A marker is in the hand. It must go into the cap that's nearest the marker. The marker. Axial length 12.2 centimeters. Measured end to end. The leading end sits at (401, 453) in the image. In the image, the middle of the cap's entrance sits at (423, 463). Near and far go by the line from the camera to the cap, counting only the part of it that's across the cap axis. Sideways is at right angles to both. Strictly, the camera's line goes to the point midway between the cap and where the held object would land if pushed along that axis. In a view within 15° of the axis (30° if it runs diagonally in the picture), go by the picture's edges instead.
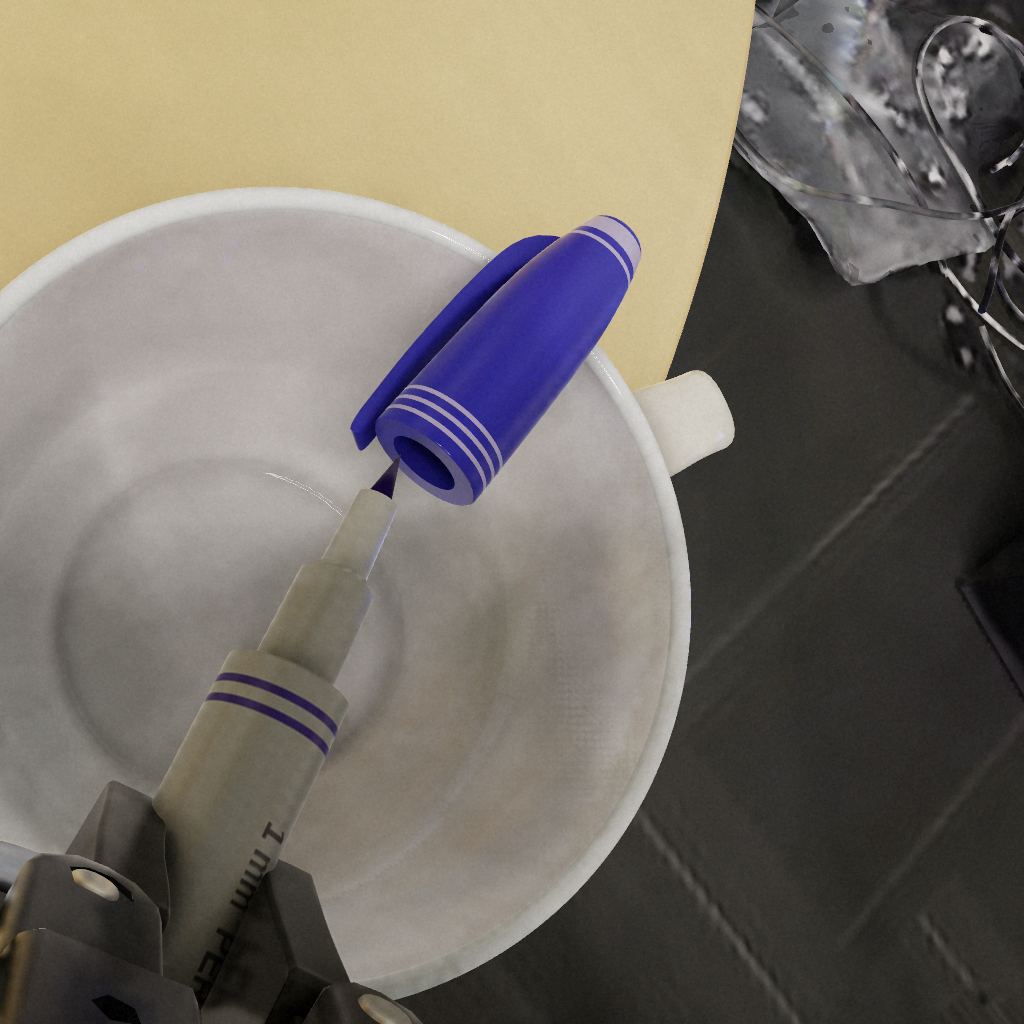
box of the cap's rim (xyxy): [393, 435, 454, 489]
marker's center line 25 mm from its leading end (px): (323, 611)
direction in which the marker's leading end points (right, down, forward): [0.35, -0.82, 0.46]
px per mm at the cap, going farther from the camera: 2.4
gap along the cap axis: 4.3 mm
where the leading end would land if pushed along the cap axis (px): (420, 430)

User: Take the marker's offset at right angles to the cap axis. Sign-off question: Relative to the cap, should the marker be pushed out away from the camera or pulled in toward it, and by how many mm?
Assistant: Out away from the camera, 8.9 mm

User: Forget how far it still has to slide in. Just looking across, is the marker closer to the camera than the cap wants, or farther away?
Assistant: closer

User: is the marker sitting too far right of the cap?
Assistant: no

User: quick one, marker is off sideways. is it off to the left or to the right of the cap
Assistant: to the left

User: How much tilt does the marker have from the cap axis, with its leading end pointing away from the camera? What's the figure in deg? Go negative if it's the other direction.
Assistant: +8

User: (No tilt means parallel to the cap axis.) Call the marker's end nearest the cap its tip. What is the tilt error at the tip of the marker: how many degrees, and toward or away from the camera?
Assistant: 8° away from the camera

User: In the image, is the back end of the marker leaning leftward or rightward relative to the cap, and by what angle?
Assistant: Rightward, 13°
